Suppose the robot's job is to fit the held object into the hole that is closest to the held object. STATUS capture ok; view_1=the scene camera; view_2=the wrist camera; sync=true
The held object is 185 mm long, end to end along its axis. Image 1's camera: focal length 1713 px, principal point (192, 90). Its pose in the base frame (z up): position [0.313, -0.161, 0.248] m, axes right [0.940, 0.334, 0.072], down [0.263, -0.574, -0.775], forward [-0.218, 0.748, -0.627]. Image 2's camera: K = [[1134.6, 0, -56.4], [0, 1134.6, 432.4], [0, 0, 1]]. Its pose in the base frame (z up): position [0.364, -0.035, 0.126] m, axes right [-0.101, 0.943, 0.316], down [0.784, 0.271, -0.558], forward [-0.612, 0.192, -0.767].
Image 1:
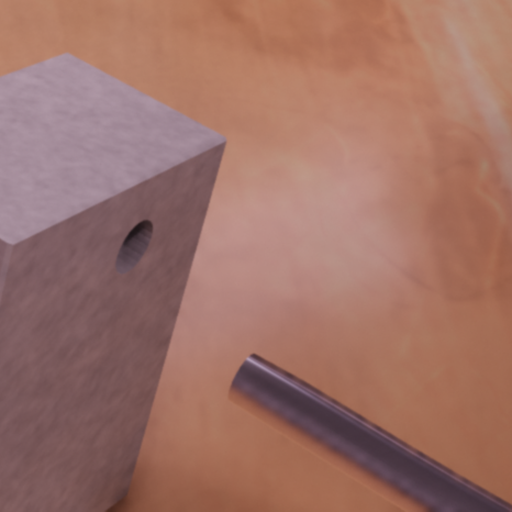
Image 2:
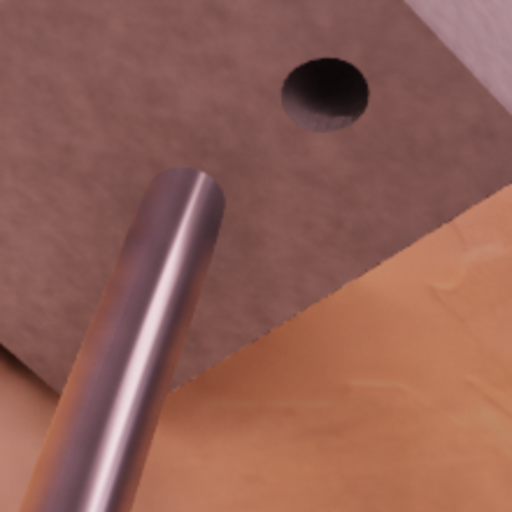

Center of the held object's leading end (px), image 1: (241, 377)
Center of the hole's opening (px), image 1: (134, 247)
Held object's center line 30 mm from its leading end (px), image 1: (425, 482)
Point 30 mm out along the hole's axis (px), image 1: (296, 341)
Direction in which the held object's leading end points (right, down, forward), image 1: [-0.84, -0.43, 0.34]
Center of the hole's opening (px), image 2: (324, 95)
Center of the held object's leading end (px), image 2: (184, 200)
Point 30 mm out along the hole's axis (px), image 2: (273, 250)
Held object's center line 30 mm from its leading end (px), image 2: (110, 428)
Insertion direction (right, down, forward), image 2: [0.37, -0.67, 0.64]
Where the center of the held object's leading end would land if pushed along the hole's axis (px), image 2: (242, 70)
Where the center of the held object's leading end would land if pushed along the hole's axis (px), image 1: (96, 289)
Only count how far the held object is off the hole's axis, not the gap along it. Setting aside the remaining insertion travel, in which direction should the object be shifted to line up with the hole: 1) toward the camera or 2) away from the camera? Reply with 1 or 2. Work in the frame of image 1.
2
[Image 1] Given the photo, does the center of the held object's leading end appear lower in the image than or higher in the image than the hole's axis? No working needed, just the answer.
Lower
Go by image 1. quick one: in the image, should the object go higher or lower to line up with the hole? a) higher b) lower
a
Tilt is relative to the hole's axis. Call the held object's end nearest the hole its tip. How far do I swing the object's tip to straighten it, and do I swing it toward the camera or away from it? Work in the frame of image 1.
5.2°, away from the camera
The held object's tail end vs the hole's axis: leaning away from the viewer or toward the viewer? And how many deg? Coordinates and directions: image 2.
Away, 4.1°
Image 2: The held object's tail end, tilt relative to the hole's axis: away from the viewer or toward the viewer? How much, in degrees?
Away, 4.1°
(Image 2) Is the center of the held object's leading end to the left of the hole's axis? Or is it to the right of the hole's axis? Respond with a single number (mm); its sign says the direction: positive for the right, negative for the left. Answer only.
-9.4
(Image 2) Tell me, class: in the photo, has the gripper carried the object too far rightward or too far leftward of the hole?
It has carried it too far leftward.
